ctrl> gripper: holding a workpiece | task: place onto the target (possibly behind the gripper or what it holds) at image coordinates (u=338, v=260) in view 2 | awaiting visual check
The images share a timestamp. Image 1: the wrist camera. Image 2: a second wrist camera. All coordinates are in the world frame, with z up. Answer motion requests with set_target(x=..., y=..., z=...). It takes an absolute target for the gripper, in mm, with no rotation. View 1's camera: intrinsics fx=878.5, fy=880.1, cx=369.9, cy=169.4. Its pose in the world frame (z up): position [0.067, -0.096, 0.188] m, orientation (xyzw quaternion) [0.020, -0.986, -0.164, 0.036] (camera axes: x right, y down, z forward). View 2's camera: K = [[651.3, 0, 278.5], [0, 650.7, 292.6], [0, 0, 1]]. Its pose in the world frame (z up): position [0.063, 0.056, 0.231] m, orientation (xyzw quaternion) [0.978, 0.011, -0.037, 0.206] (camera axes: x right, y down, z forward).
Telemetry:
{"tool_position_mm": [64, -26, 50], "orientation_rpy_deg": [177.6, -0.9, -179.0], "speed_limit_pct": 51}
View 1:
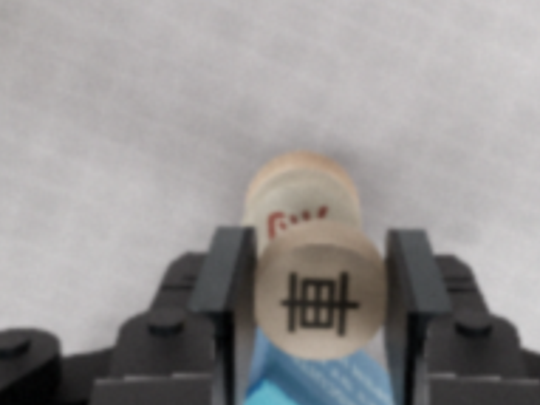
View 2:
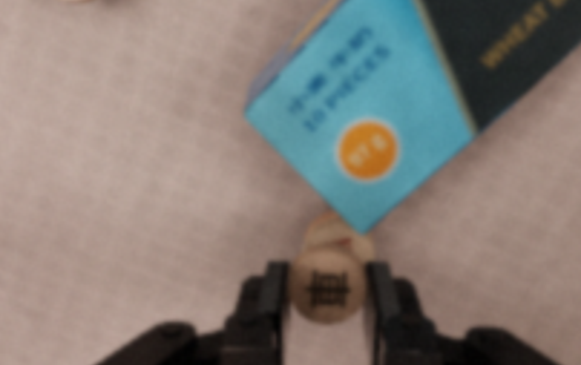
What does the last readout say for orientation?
[177.6, -0.9, -179.0]
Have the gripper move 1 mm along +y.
set_target(x=64, y=-25, z=50)
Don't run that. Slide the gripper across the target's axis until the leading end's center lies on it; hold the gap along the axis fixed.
set_target(x=68, y=-26, z=50)
